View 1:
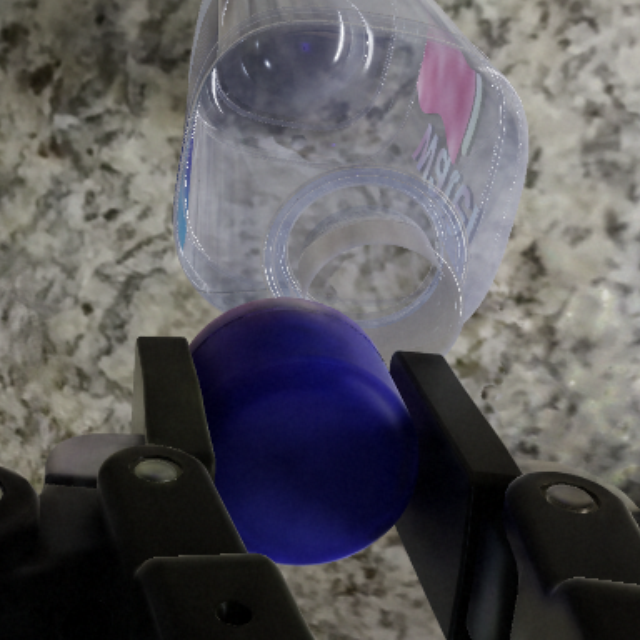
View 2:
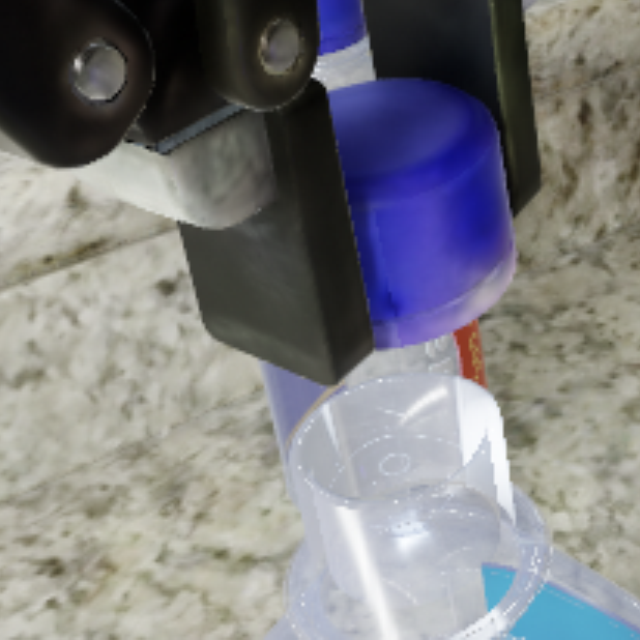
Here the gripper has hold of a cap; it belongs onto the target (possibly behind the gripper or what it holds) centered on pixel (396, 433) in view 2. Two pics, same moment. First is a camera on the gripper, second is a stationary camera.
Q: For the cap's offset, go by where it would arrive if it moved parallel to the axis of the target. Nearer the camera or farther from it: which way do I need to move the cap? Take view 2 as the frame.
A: Nearer the camera.
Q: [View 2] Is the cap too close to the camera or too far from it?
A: Too far
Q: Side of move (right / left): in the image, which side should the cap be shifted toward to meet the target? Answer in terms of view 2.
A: Left
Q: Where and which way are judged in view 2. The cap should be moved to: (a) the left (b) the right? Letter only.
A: a
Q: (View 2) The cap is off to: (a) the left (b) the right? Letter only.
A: b
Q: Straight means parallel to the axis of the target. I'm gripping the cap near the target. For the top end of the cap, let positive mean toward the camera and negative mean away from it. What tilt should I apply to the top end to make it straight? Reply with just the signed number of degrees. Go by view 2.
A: -6
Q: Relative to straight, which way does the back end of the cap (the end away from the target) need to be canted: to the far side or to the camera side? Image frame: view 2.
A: Far side
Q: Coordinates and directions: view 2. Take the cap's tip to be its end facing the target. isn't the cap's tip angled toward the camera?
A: no
